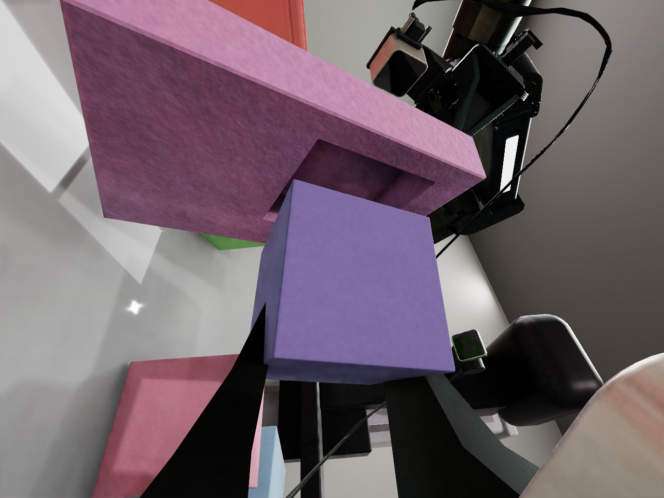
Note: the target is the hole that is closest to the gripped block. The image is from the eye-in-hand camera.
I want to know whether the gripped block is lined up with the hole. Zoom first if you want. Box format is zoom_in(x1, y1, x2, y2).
zoom_in(130, 40, 520, 430)
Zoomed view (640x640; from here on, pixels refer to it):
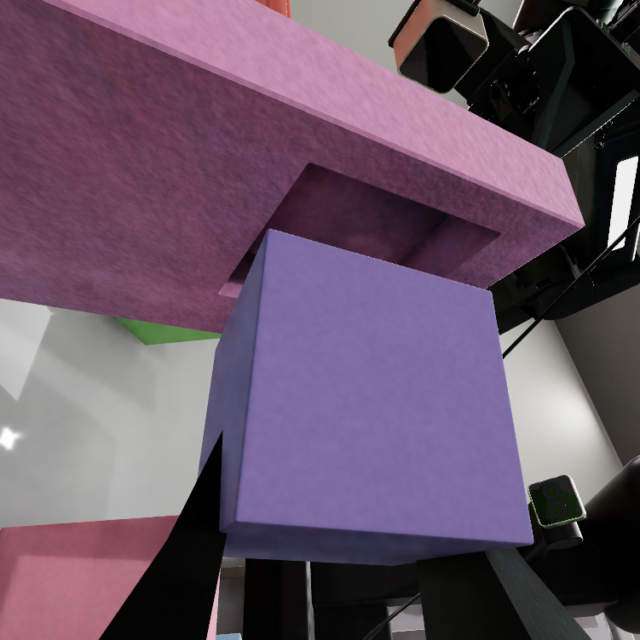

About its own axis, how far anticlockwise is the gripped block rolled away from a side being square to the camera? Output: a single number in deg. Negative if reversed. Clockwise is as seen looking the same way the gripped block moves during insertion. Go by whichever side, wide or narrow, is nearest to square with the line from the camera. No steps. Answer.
-23

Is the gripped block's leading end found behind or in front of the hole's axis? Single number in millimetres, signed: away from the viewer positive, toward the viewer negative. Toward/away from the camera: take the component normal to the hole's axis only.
-5

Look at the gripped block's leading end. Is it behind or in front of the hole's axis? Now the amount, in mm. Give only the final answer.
5 mm in front

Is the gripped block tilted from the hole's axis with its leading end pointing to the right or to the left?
right

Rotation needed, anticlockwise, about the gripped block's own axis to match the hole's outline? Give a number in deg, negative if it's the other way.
-8

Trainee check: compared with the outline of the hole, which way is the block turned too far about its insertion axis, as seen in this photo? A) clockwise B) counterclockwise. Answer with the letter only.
B

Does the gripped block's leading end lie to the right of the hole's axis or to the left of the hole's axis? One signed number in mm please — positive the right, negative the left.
-5

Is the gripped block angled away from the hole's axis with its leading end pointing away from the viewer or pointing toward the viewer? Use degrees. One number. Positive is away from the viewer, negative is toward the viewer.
5

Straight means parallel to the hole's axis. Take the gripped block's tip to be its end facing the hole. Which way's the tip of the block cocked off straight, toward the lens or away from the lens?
Away
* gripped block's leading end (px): (341, 322)
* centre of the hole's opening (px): (353, 266)
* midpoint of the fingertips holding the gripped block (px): (330, 432)
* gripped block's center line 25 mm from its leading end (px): (341, 405)
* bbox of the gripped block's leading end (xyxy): [215, 226, 497, 380]
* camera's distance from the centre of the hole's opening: 15.3 cm
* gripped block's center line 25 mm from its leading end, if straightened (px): (349, 408)
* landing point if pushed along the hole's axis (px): (336, 259)
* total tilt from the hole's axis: 7 degrees
